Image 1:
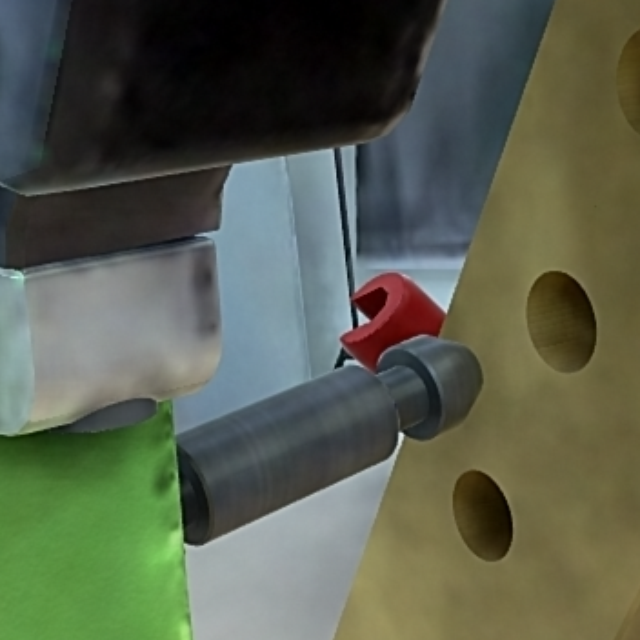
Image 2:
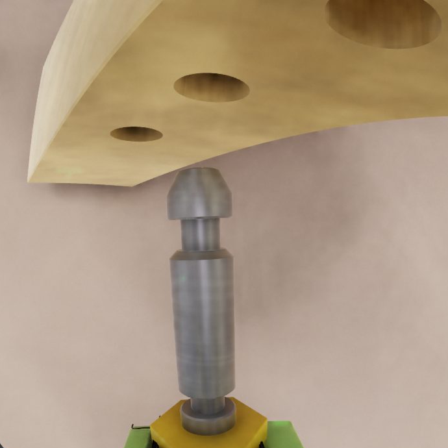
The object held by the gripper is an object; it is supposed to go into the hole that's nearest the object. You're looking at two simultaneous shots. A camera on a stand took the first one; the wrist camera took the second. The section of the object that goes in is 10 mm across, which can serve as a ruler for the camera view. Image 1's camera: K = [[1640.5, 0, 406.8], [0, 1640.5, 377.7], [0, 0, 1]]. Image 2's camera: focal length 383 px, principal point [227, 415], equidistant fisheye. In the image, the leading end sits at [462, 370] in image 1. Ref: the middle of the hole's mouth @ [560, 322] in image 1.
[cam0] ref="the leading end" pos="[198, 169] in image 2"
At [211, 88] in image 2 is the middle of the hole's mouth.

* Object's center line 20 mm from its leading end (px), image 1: [315, 434]
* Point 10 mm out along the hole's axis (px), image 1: [487, 339]
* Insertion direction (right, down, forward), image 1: [0.80, -0.20, 0.57]
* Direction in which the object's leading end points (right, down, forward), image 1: [0.72, -0.30, 0.63]
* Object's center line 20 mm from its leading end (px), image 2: [202, 295]
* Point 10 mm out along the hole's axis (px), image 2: [205, 147]
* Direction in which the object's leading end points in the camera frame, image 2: [-0.02, -0.87, -0.49]
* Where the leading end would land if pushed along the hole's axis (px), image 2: [206, 95]
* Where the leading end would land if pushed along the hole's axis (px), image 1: [556, 347]
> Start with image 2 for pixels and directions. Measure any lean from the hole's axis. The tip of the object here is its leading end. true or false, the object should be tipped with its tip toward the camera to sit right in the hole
false
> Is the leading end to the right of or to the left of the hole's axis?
Left
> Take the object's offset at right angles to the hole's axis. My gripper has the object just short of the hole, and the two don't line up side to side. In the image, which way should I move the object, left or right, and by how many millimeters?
Right, 0.7 mm
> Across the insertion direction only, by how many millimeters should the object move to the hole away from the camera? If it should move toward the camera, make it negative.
-2.8 mm
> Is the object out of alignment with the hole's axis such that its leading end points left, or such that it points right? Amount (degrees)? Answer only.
6.4° left
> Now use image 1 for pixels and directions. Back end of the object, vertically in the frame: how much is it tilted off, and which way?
7.1°, down
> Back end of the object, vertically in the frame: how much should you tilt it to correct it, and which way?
7.1°, up
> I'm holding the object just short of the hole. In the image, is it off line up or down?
down
